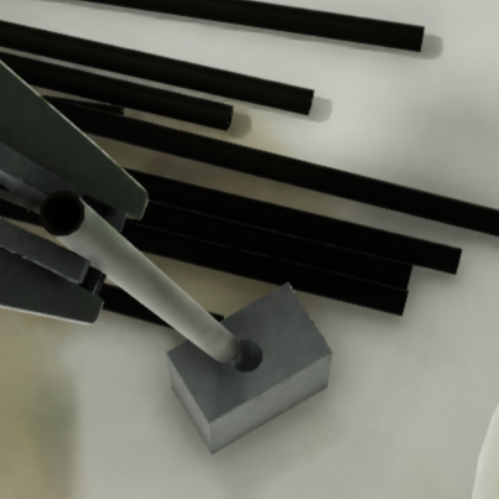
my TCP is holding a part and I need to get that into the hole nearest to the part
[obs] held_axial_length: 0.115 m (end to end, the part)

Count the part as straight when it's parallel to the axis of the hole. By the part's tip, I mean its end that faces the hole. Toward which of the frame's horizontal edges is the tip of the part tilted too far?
Toward the top edge
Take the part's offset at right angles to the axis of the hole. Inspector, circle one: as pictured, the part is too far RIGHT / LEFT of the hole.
Left
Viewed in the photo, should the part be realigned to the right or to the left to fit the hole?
Right
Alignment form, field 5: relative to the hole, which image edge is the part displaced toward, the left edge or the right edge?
Left edge
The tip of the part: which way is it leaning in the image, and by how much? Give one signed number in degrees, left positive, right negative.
-7°
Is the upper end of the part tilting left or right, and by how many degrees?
Left, 7 degrees
